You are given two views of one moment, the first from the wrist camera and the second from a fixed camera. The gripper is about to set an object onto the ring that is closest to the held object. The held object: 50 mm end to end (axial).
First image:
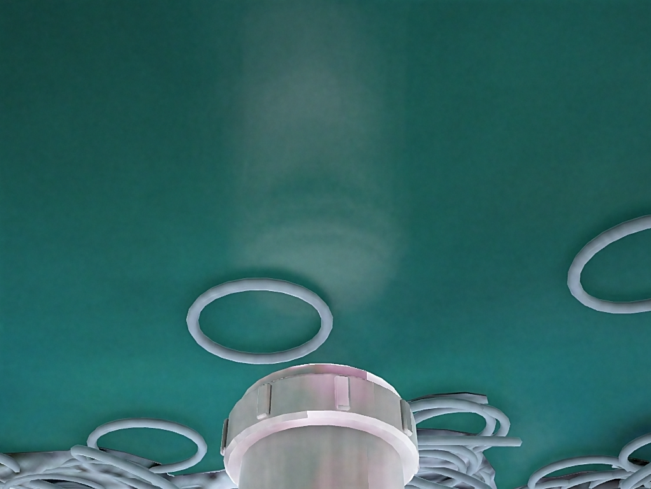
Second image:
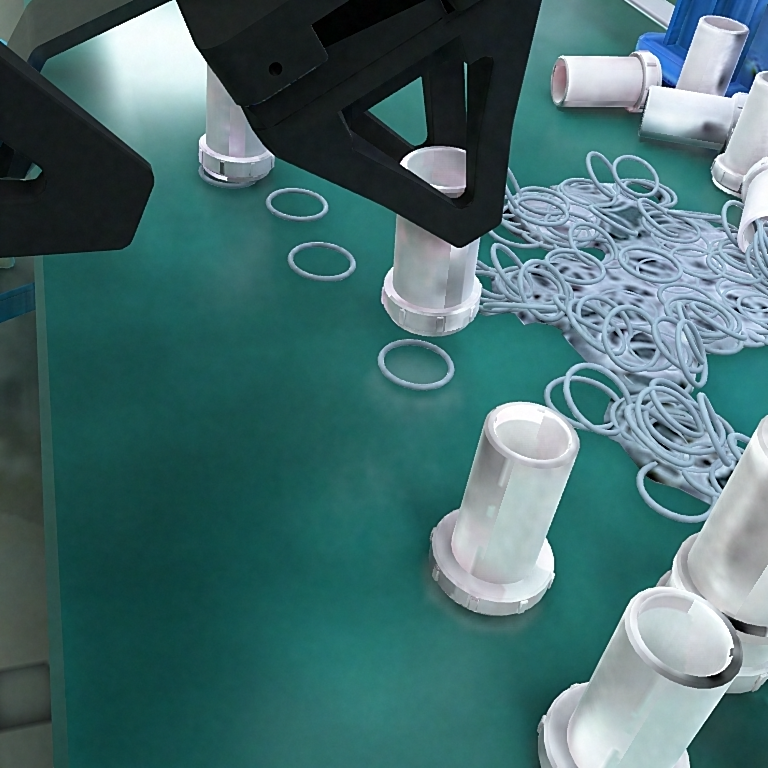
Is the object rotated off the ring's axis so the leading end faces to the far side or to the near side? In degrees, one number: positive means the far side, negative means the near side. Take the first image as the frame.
6.1

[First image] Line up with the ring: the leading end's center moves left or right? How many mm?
Left, 10.1 mm

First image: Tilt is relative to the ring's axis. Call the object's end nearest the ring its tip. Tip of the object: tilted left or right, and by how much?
Right by 1.7°

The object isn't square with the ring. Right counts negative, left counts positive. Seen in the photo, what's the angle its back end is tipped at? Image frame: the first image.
1.7°

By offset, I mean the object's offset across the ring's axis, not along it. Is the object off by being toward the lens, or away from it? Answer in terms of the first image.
Away from the lens, 5.9 mm.
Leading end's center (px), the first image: [321, 409]
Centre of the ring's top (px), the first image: [259, 328]
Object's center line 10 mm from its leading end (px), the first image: [321, 466]
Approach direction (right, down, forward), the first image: [-0.03, -0.77, 0.64]
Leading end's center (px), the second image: [430, 310]
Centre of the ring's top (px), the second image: [416, 362]
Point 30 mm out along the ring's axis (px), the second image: [433, 281]
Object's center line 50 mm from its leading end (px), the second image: [444, 168]
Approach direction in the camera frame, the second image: [-0.14, 0.76, 0.63]
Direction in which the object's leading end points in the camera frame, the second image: [-0.04, 0.73, 0.68]
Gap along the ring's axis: 12.0 mm
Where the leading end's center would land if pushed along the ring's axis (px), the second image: [423, 341]
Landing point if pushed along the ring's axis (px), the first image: [319, 346]
